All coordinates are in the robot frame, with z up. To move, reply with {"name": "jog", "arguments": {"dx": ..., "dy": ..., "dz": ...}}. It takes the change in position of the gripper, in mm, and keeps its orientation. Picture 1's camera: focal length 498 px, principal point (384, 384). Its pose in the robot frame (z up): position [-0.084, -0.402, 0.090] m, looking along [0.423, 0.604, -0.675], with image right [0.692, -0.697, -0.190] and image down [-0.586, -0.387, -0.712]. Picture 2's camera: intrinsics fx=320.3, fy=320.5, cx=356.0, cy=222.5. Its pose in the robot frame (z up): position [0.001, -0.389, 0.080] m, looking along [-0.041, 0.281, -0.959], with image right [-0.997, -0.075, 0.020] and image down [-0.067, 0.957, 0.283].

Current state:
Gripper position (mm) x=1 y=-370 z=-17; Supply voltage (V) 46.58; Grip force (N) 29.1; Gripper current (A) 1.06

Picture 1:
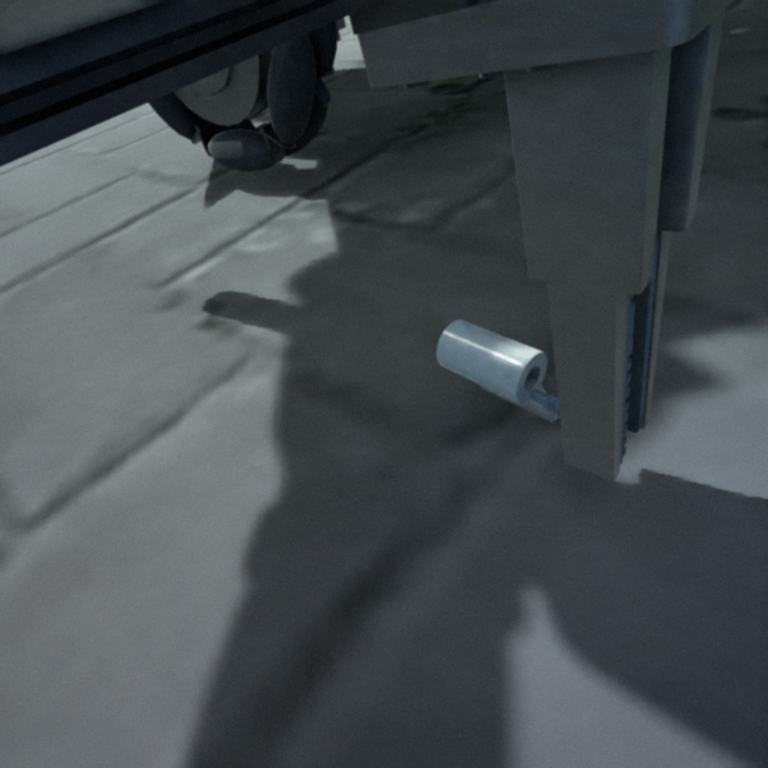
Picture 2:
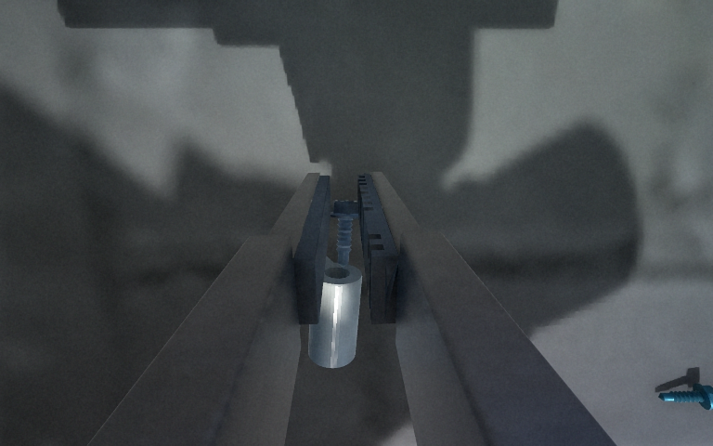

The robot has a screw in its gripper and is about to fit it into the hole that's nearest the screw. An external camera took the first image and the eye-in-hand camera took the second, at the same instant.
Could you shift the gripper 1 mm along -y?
{"name": "jog", "arguments": {"dx": 0, "dy": -1, "dz": 0}}
